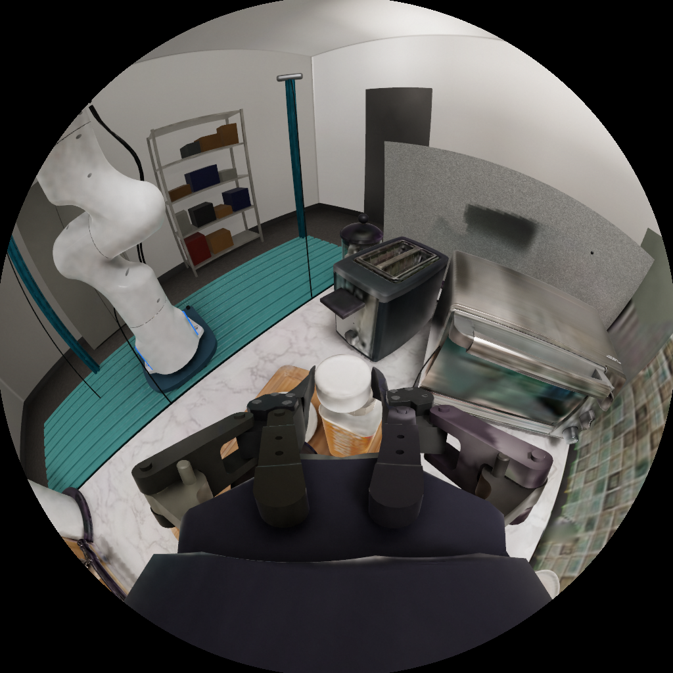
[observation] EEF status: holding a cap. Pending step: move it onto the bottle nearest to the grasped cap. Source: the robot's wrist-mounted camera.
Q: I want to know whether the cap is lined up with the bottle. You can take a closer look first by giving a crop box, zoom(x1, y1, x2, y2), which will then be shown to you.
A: zoom(290, 350, 410, 470)
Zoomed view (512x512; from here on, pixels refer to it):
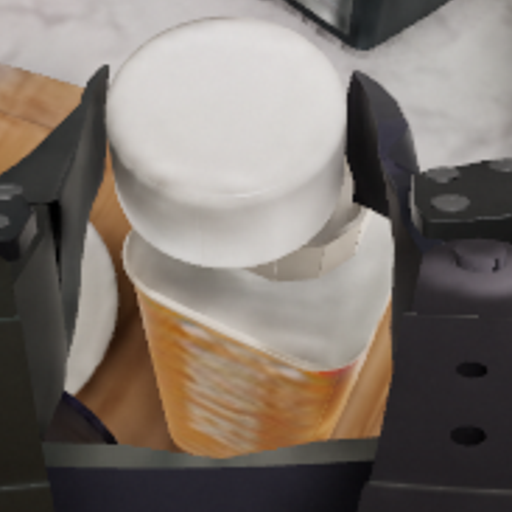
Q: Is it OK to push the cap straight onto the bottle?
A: No. Swing the cap's tail end 7° nearer to the camera, pivoting on its lower end. Shift the cap 12.5 mm to the right and 13.9 mm further from the camera. Then guide it straight on.
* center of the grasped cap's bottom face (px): (229, 173)
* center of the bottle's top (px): (292, 171)
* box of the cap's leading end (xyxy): [116, 86, 342, 272]
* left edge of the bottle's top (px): (205, 166)
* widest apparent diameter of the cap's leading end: 227 px
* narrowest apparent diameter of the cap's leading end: 184 px
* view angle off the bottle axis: 29°
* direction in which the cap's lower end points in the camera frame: [0.04, 0.76, 0.65]
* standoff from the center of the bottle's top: 23.1 mm
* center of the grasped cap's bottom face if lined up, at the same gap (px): (299, 113)
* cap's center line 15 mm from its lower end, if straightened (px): (229, 131)
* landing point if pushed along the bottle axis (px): (229, 227)
